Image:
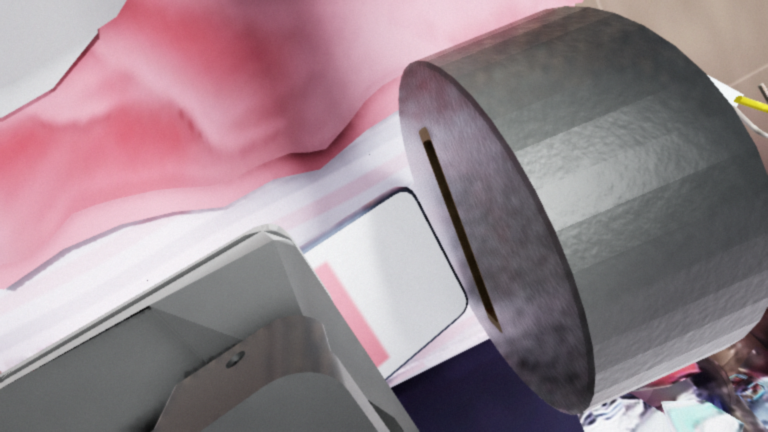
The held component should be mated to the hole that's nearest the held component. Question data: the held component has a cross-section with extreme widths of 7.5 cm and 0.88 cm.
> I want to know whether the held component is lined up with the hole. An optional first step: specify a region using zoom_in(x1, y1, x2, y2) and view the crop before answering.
zoom_in(250, 60, 560, 370)
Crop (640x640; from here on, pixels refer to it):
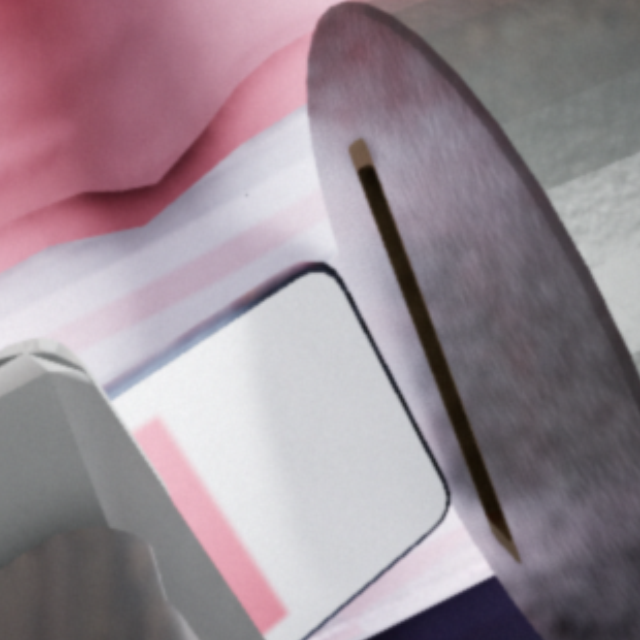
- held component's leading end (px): [391, 384]
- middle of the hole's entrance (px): [435, 357]
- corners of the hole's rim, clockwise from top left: [356, 170], [371, 161], [514, 546], [487, 518]
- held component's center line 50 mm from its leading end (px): [219, 513]
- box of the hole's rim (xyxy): [356, 161, 514, 546]
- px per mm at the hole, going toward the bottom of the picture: 5.2
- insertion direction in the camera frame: [0.92, -0.38, 0.03]
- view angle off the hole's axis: 76°
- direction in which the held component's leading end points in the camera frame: [0.80, -0.54, 0.27]
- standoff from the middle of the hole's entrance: 5.5 mm
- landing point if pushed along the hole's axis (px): [412, 375]
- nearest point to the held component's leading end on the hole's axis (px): [409, 368]

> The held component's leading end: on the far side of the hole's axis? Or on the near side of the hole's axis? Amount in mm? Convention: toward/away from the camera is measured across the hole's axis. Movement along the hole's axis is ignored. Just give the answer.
far side, 27.8 mm

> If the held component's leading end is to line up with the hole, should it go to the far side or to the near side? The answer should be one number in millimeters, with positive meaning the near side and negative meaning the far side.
27.8

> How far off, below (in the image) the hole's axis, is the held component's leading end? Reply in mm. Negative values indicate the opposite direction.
1.5

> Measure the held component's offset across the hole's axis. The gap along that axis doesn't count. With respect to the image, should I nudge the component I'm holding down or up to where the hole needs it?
up

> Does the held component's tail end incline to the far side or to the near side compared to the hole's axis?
near side

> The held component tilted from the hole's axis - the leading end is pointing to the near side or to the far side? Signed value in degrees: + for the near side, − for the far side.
-12

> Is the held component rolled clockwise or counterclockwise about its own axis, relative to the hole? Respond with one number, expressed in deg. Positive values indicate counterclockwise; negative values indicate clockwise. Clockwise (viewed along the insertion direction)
-7

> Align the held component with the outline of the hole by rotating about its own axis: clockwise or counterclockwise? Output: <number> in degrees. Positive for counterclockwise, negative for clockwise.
7

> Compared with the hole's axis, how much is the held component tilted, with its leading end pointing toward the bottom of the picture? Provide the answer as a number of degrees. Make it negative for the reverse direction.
-13

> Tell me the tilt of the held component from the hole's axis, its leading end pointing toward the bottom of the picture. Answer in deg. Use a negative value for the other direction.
-13
